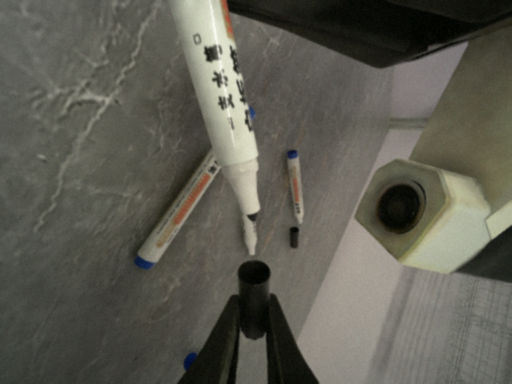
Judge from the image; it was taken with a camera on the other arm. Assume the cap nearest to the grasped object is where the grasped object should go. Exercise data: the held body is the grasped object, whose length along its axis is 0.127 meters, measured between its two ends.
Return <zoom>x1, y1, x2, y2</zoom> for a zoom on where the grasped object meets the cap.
<zoom>130, 90, 320, 280</zoom>
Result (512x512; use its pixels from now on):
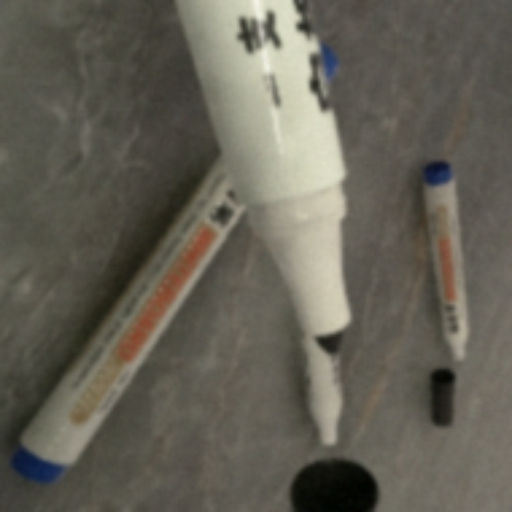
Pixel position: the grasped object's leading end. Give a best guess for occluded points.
[334, 354]
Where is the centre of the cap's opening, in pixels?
[334, 489]
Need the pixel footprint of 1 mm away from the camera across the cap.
4.9
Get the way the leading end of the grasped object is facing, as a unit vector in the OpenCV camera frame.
[0.21, 0.91, 0.36]
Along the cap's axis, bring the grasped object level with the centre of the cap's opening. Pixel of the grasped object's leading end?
[334, 489]
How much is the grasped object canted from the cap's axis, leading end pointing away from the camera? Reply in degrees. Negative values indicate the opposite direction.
0
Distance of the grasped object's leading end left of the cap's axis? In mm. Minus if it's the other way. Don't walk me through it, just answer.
0
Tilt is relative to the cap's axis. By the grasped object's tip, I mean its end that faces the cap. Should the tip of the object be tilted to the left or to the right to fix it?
The tip should be tilted to the left.
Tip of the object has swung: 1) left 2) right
2
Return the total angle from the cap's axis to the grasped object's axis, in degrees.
12
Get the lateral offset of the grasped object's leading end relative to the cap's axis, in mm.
0
